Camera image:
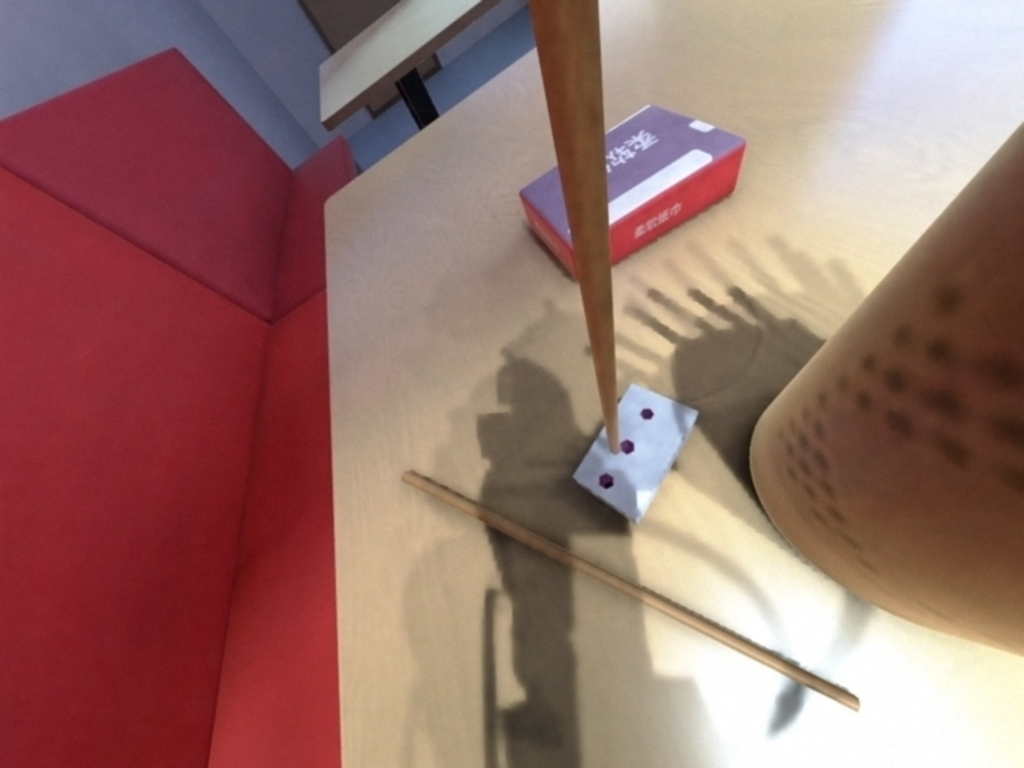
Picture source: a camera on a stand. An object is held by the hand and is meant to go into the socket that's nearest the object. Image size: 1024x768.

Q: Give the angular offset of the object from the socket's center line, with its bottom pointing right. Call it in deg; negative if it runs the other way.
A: -3
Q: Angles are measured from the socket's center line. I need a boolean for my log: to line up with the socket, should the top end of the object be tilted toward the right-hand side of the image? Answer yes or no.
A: no
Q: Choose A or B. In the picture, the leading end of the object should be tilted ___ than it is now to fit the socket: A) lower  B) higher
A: B
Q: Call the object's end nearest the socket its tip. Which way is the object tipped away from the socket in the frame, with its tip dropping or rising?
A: dropping
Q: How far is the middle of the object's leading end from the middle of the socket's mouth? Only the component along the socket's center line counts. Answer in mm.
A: 9.5 mm
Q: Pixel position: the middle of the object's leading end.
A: (614, 449)
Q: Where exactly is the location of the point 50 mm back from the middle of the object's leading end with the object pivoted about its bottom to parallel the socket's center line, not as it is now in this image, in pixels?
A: (600, 405)
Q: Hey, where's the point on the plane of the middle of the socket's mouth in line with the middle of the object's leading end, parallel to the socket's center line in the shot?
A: (616, 455)
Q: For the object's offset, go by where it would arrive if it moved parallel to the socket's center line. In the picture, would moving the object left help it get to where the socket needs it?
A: No
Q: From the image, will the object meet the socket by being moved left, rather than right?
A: No
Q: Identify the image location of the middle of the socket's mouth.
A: (627, 446)
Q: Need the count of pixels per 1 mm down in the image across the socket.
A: 2.2
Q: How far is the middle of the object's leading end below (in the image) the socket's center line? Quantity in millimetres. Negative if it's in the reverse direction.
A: 3.3
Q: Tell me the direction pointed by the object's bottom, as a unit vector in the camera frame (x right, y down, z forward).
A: [0.31, 0.49, 0.81]
